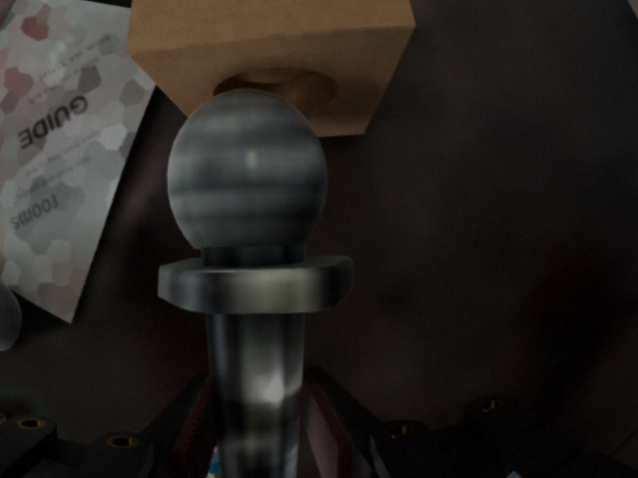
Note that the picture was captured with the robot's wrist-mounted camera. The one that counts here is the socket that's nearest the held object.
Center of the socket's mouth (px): [276, 94]
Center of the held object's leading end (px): [244, 94]
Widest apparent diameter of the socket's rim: 126 px
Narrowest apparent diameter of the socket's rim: 47 px
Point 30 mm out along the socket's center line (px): [280, 167]
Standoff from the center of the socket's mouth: 5.3 mm
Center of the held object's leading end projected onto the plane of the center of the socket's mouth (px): [244, 80]
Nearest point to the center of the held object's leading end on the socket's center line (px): [276, 107]
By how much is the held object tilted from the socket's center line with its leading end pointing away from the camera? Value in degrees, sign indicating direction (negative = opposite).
-1
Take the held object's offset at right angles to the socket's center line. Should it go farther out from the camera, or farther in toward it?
Farther out from the camera, 15.3 mm.
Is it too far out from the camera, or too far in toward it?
Too far in toward the camera, 15.3 mm.
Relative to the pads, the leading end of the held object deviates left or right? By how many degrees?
Right, 1°
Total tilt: 1°
